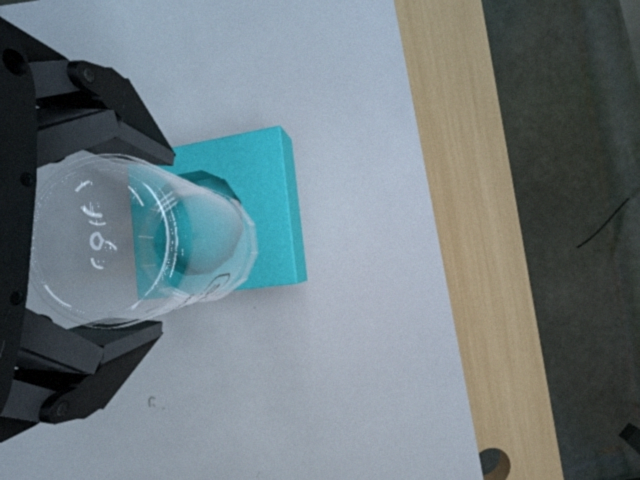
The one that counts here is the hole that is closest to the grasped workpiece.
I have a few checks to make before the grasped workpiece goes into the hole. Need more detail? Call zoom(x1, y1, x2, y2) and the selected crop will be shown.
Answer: zoom(0, 50, 390, 440)
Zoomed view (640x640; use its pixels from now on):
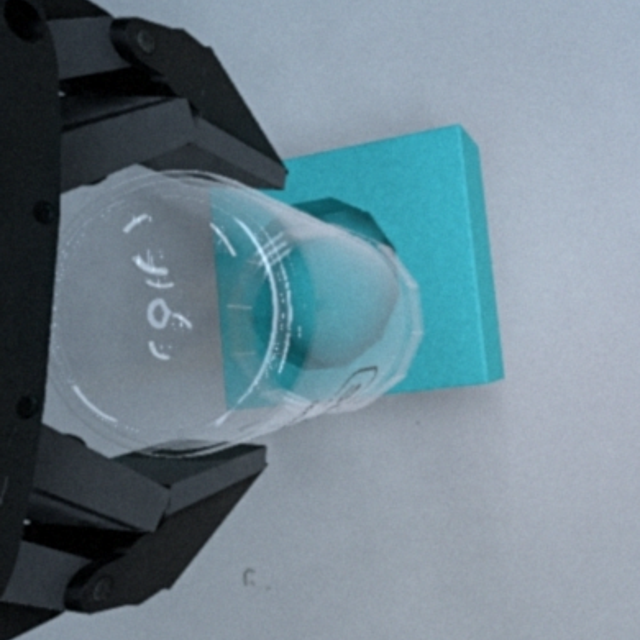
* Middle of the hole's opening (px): x=318, y=283
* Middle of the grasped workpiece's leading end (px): x=335, y=320
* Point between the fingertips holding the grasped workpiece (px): x=246, y=315
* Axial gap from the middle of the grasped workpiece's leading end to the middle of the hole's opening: 6 mm
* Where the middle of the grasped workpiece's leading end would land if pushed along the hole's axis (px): x=343, y=320
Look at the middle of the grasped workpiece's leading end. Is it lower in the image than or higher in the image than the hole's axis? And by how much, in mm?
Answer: 15 mm lower
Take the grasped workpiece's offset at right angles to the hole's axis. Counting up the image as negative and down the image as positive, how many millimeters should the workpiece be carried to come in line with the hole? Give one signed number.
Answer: -15 mm
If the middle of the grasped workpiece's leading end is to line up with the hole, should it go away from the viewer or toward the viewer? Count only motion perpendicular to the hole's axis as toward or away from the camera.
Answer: Away
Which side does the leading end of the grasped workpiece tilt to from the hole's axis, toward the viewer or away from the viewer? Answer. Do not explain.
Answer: Away
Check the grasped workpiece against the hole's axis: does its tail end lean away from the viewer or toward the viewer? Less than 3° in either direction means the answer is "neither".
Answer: Toward
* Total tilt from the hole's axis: 8°
